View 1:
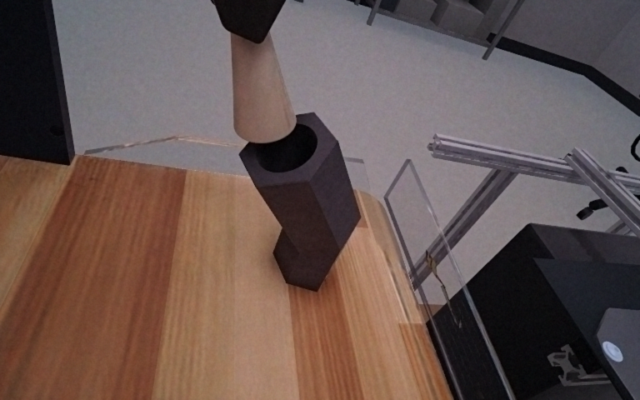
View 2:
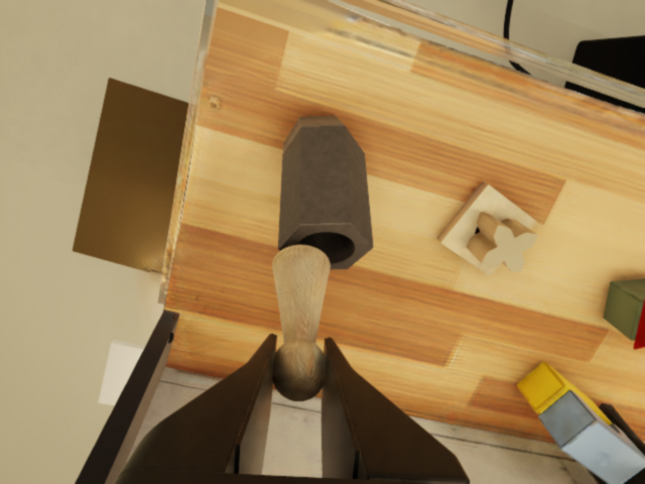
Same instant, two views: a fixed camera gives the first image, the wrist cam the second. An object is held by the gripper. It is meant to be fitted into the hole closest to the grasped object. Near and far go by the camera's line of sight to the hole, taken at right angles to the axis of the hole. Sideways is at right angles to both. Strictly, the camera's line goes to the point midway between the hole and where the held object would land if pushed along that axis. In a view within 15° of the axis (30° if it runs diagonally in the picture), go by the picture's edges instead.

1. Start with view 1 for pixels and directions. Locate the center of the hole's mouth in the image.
[286, 147]

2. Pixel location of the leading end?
[265, 123]

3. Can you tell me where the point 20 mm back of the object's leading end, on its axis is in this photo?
[257, 78]

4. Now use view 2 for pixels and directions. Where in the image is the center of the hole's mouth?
[325, 249]

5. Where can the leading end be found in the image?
[301, 265]

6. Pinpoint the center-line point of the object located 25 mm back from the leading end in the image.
[300, 310]

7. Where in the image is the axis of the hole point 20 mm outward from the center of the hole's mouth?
[326, 290]

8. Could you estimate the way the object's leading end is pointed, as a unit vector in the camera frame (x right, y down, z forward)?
[-0.02, -0.67, 0.74]

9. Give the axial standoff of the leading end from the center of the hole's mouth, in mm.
6

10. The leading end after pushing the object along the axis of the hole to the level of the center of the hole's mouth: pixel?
[301, 252]

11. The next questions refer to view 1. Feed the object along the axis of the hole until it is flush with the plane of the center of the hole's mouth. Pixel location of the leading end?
[271, 134]

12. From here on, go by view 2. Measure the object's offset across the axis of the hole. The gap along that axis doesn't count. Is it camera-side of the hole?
No.

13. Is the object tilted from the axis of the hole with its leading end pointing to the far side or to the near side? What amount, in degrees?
14 degrees to the far side

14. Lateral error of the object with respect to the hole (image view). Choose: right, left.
Left

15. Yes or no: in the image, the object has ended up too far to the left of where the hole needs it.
Yes

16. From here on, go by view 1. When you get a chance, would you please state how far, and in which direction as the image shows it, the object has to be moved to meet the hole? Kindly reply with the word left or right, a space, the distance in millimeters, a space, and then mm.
right 3 mm

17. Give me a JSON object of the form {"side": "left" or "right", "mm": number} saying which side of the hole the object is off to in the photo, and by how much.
{"side": "left", "mm": 3}
